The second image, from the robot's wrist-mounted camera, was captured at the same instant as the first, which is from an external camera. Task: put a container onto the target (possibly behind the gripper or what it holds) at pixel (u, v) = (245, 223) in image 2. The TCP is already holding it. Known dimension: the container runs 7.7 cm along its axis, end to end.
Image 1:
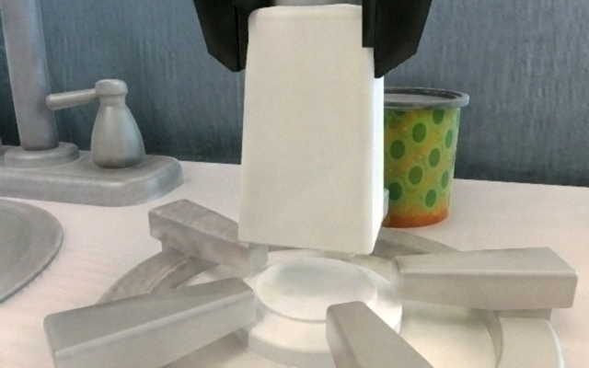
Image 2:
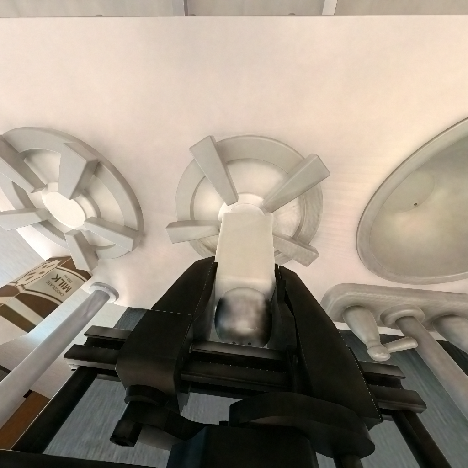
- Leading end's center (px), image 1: (316, 227)
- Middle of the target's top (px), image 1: (315, 284)
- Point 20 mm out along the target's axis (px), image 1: (316, 220)
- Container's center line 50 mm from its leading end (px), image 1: (320, 42)
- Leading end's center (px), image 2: (245, 233)
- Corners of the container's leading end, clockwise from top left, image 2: (223, 211), (271, 215), (263, 252), (222, 248)
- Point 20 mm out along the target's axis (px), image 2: (244, 235)
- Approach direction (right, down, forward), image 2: [0.09, -0.53, 0.85]
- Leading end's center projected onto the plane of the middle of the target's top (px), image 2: (245, 222)
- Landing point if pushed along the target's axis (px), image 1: (315, 284)
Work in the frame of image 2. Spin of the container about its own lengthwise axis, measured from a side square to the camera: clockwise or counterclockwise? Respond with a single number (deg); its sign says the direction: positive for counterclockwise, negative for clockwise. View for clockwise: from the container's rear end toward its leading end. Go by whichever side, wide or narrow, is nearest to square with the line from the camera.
-3
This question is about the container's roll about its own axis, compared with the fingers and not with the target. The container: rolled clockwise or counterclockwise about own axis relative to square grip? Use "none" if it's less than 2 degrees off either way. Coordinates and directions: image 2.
none
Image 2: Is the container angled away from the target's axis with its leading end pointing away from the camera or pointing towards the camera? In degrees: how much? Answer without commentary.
Towards, 4 degrees
